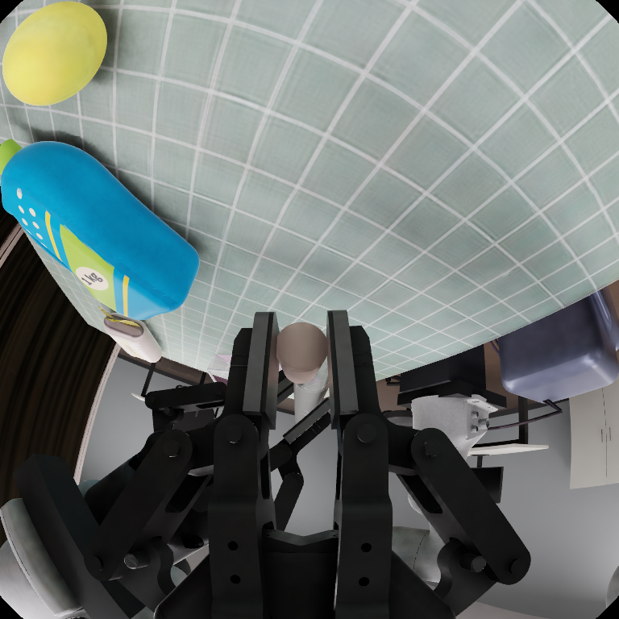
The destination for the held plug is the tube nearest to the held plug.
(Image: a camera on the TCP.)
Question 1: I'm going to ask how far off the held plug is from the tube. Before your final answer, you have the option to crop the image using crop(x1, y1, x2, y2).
crop(240, 330, 350, 440)
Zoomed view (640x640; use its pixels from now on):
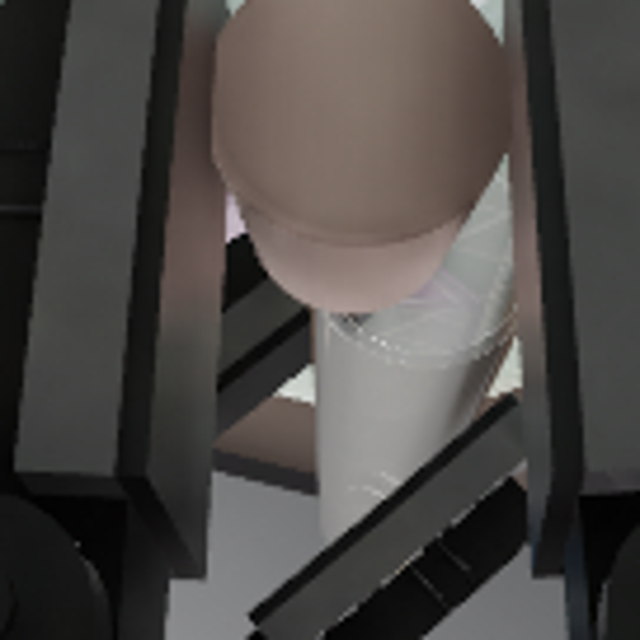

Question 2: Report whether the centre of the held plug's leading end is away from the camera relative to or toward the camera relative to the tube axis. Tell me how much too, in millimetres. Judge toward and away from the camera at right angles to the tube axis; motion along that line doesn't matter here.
0 mm

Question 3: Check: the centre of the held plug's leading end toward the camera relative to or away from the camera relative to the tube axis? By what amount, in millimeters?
0 mm

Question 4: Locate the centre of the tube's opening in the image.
[426, 247]

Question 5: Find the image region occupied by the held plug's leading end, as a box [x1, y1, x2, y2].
[250, 127, 451, 316]

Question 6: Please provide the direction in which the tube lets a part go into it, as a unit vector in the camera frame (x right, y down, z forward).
[-0.04, 0.47, 0.88]

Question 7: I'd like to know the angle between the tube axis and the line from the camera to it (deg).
16°

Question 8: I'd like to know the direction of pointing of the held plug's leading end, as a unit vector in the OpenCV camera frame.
[-0.05, 0.47, 0.88]

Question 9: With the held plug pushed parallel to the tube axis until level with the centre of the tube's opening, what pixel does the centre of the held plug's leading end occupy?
[350, 236]

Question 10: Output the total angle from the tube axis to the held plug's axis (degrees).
0°
